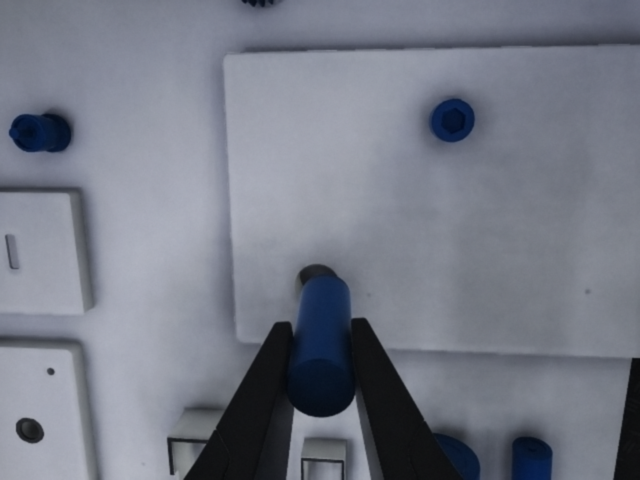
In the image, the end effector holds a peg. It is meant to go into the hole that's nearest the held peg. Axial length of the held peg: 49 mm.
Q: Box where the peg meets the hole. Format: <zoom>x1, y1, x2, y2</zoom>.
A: <zoom>210, 200, 470, 460</zoom>
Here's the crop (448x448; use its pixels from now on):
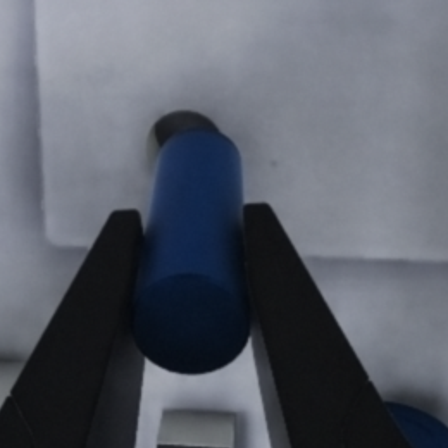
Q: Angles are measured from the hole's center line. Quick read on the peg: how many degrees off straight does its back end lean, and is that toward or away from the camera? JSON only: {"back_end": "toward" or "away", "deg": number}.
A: {"back_end": "away", "deg": 5.0}
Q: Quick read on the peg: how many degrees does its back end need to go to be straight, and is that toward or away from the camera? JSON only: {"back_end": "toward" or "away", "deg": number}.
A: {"back_end": "toward", "deg": 5.0}
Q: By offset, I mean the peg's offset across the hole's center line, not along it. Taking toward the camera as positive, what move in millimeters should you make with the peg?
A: -5.0 mm
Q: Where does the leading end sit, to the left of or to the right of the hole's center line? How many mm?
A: 3.7 mm right
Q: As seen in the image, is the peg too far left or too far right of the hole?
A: Too far right
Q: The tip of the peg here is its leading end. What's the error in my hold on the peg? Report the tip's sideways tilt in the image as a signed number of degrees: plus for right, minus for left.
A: -5.0°
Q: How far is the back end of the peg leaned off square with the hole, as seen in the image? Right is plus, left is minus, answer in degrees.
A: 5.0°
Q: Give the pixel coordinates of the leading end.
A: (199, 165)
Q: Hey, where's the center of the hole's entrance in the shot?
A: (185, 148)
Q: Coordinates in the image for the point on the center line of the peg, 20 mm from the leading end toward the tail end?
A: (196, 218)
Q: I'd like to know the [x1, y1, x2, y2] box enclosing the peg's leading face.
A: [157, 126, 241, 203]
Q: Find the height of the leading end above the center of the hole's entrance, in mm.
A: 20.8
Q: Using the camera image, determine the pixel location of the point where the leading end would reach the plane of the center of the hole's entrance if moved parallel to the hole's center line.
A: (207, 132)
